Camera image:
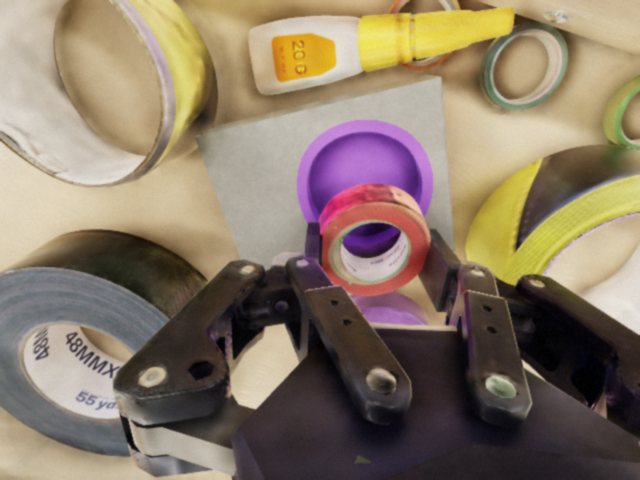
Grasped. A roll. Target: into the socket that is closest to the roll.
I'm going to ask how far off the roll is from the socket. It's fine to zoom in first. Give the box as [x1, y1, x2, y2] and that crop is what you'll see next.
[220, 10, 540, 330]
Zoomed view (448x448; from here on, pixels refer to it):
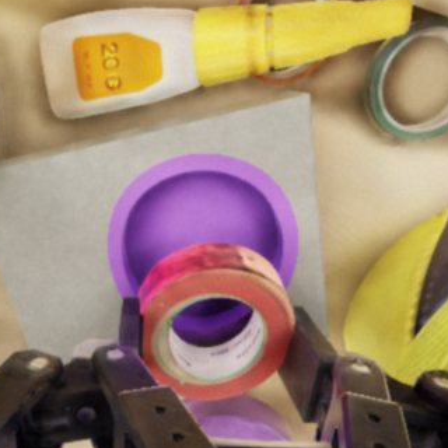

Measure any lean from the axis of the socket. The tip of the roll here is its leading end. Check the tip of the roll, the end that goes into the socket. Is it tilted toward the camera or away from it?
Toward the camera

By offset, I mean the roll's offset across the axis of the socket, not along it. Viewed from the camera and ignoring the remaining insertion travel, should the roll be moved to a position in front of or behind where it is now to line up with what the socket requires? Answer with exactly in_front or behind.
in_front

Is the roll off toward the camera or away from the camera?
away from the camera

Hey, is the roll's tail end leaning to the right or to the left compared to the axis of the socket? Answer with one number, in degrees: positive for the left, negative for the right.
-2

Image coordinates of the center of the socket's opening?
x=199, y=256

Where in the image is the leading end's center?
x=209, y=310

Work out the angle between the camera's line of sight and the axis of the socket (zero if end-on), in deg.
19

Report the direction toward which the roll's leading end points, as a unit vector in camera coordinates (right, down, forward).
[0.00, -0.58, 0.81]

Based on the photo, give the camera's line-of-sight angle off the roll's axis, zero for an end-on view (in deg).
35

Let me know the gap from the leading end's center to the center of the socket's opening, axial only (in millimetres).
5

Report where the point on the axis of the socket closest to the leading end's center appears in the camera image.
x=200, y=261

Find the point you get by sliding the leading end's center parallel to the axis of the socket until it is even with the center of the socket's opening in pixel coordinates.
x=208, y=304

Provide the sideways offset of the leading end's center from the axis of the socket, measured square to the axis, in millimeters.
18

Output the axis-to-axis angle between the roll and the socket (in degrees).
10
